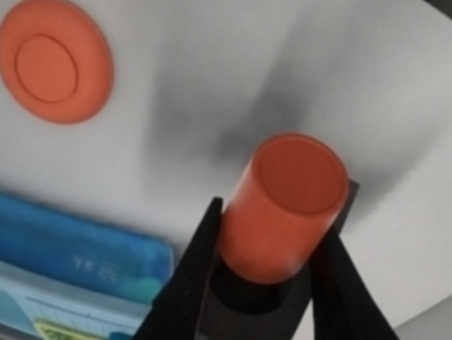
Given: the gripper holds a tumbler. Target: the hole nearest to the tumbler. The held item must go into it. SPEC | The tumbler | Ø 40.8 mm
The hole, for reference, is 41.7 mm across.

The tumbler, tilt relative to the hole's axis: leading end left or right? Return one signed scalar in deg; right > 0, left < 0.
-4
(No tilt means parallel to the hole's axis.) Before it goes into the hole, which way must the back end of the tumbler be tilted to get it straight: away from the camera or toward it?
The back end must be tilted 11° away from the camera.
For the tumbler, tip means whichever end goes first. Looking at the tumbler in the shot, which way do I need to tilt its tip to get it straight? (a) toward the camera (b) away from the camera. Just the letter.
a
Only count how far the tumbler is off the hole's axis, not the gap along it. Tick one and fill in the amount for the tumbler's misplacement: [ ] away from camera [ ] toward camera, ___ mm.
Away from camera, 4.8 mm
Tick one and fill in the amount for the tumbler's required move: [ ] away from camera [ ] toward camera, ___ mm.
Toward camera, 4.8 mm
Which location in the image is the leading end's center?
[264, 238]
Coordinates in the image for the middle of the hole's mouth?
[250, 275]
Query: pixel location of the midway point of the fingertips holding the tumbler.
[271, 207]
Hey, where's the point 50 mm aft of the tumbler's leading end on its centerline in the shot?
[299, 178]
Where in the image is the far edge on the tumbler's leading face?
[279, 201]
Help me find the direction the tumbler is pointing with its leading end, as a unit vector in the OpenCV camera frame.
[-0.27, 0.52, 0.81]
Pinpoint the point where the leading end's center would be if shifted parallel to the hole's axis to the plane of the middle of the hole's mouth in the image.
[252, 267]
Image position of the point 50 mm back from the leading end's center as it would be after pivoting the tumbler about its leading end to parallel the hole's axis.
[297, 153]
